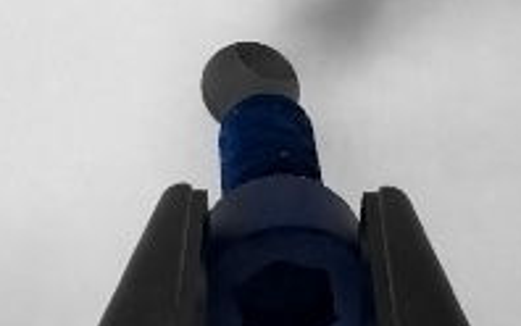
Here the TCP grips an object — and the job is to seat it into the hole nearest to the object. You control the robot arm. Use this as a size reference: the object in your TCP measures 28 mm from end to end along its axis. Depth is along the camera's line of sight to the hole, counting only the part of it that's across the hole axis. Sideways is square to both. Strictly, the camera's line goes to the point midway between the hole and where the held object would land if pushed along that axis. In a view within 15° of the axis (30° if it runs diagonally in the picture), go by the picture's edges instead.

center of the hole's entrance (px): [249, 89]
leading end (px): [265, 133]
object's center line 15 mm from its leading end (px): [275, 217]
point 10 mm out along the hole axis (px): [227, 132]
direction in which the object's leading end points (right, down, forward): [-0.03, -0.31, 0.95]
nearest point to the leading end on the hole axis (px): [231, 124]
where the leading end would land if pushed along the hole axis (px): [282, 98]
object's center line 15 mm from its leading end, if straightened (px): [230, 208]
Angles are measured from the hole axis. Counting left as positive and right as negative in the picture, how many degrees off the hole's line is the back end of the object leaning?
-13°
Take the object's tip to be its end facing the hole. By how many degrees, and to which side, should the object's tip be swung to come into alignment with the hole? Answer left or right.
13 degrees, right
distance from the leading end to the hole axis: 3.1 mm
